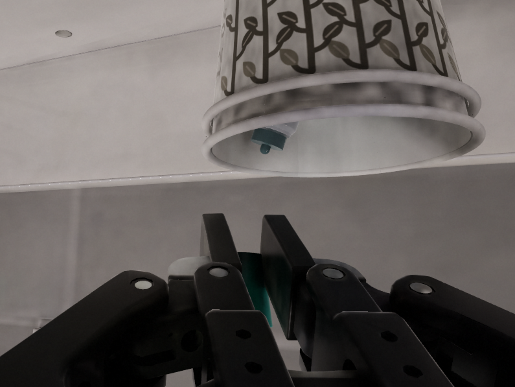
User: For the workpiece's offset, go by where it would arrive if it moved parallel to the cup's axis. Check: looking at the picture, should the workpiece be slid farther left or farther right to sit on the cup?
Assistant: Farther right

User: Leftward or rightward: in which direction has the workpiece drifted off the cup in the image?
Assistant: Leftward

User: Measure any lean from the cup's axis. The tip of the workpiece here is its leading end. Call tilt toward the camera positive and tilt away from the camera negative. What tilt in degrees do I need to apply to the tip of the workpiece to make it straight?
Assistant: +4.5°

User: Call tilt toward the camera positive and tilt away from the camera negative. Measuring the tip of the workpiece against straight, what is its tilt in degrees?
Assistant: -4.5°

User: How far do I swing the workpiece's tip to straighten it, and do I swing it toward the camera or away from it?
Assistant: 4.5°, toward the camera
